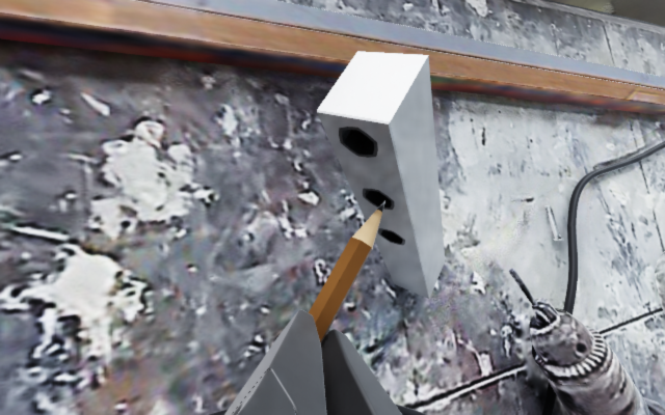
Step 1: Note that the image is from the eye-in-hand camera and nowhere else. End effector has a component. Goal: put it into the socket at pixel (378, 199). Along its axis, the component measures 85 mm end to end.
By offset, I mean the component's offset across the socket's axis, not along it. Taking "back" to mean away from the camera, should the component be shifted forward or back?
back
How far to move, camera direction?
14.7 mm away from the camera.
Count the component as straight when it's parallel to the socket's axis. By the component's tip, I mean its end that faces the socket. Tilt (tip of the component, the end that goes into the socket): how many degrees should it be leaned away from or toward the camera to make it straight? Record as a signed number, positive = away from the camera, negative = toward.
5.6°
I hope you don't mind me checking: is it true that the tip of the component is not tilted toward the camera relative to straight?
No
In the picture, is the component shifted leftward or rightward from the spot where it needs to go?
It's shifted rightward.
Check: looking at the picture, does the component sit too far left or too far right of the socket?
Too far right
